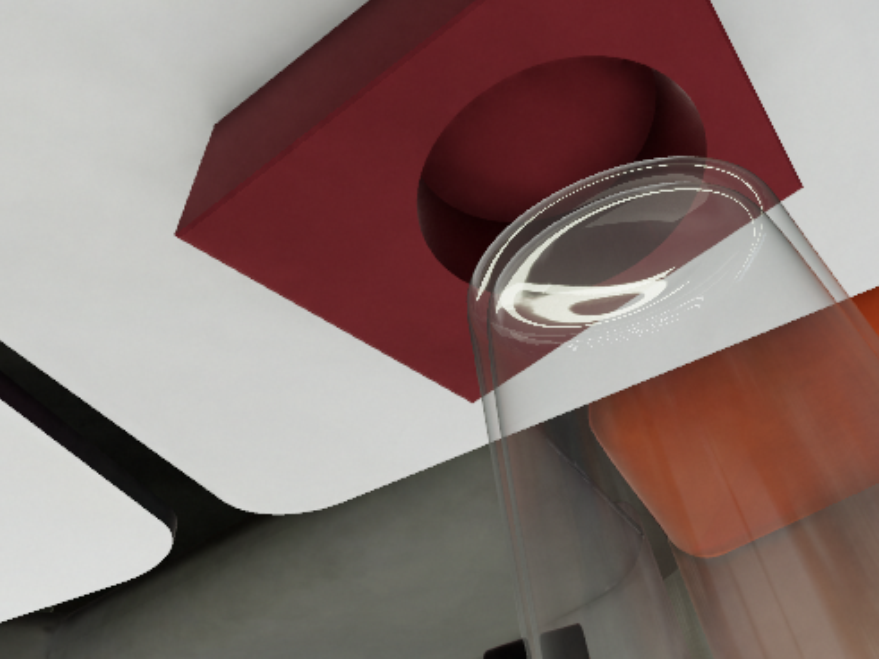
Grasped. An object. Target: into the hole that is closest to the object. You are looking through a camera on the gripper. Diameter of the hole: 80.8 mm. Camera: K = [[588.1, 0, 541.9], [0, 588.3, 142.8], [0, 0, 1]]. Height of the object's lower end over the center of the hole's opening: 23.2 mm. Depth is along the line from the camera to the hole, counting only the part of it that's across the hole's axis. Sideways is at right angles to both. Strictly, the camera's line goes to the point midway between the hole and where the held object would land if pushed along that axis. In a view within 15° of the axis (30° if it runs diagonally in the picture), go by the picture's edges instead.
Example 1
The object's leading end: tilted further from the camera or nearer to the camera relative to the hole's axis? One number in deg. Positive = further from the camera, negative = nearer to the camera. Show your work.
If it were straight, the object would be seen about 51° from end-on
It's seen about 60° from end-on
Its back end leans 60 - 51 = 9° further from the camera, so its leading end points nearer to the camera
Final answer: -9

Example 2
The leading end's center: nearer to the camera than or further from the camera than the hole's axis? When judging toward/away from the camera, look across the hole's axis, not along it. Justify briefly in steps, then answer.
Leading end at [620, 260], hole at [568, 192]
Gap along the axis ≈ 23.2 mm
Pushed straight in, it lands at [590, 200]
Its miss has a component of 17.1 px further from the camera
Scale that way ≈ 2.67 px/mm
Offset = 17.1 / 2.67 = 6.4 mm
Final answer: Further

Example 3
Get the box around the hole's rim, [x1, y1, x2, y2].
[416, 55, 706, 296]

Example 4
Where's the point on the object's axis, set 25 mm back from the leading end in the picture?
[660, 355]

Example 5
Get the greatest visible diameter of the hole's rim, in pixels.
301

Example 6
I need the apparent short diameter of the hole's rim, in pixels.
225

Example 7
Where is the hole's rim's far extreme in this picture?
[611, 277]

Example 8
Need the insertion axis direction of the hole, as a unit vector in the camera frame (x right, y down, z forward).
[-0.25, -0.55, 0.80]

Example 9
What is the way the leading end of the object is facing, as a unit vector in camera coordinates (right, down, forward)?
[-0.26, -0.69, 0.68]

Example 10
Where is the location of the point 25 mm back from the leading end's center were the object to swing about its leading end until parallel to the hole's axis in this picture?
[662, 343]

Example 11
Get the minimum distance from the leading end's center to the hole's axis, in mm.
7.7
